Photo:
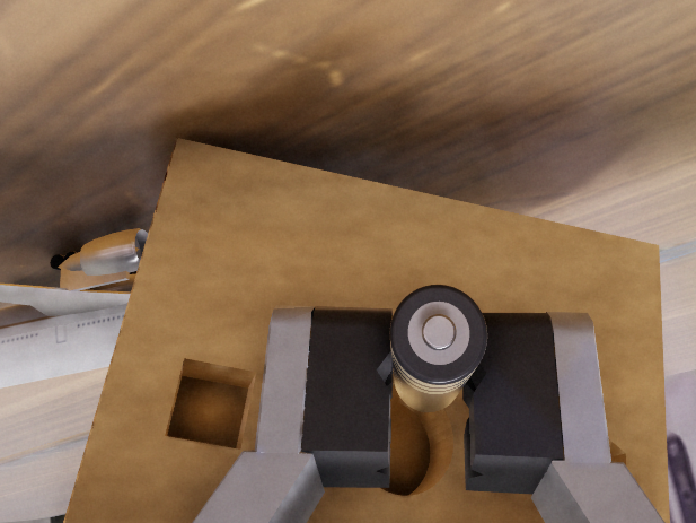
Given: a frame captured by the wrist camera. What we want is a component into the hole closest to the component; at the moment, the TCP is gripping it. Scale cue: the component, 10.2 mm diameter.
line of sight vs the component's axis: 6 degrees
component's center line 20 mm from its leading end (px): (431, 360)
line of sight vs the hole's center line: 16 degrees
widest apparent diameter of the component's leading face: 71 px
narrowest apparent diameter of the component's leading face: 67 px
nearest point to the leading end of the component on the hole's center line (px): (421, 429)
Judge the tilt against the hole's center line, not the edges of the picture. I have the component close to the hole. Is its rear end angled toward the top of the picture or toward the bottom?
Bottom
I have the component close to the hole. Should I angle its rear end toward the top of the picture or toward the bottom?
Top
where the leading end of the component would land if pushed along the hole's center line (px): (410, 389)
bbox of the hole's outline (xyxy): [353, 385, 453, 495]
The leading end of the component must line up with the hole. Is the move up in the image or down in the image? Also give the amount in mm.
7.5 mm down
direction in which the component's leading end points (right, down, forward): [0.03, 0.41, 0.91]
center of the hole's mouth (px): (404, 438)
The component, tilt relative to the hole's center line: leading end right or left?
right
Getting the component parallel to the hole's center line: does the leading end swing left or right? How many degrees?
14 degrees left
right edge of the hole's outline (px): (453, 440)
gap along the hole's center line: 10.0 mm
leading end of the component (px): (427, 376)
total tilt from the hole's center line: 15 degrees
